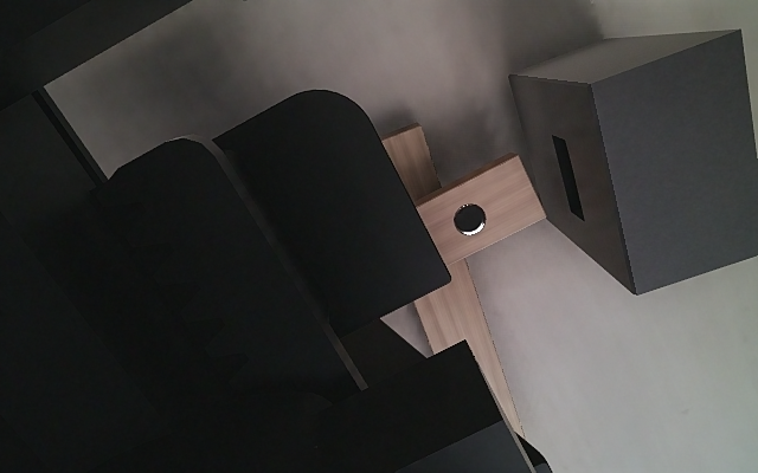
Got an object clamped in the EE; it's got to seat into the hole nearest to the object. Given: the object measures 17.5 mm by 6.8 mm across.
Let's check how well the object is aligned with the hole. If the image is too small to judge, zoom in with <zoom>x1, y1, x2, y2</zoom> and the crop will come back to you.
<zoom>370, 50, 660, 340</zoom>
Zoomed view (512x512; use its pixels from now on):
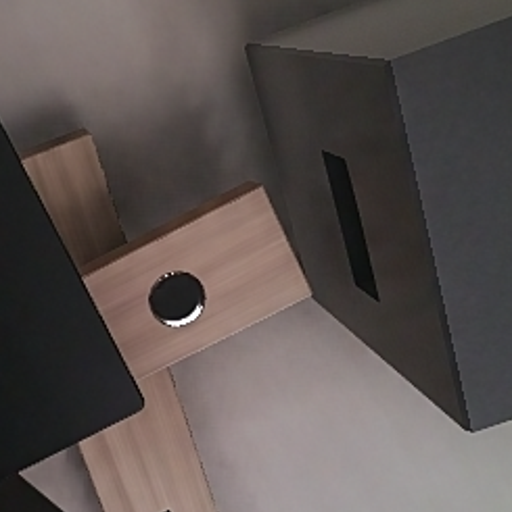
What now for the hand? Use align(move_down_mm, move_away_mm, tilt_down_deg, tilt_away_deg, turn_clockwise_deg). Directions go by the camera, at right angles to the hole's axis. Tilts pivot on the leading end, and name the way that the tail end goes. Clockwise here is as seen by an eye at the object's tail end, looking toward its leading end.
align(1.8, -12.9, -8, -1, 4)
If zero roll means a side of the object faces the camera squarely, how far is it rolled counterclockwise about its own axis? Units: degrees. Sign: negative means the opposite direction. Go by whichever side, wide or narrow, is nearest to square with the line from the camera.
-16
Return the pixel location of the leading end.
[282, 236]
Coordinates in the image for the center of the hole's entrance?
[351, 226]
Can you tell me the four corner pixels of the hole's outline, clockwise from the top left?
[321, 149], [346, 159], [381, 304], [355, 285]
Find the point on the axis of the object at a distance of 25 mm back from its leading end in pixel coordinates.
[122, 317]
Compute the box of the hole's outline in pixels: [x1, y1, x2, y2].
[321, 149, 381, 304]
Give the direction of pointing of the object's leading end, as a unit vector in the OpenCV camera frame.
[0.89, -0.45, -0.10]
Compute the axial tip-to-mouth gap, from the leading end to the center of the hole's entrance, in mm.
6 mm
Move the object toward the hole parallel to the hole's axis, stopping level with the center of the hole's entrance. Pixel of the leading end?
[321, 222]
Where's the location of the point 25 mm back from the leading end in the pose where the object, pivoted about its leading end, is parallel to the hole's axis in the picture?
[113, 295]
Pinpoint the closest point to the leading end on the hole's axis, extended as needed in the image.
[307, 241]
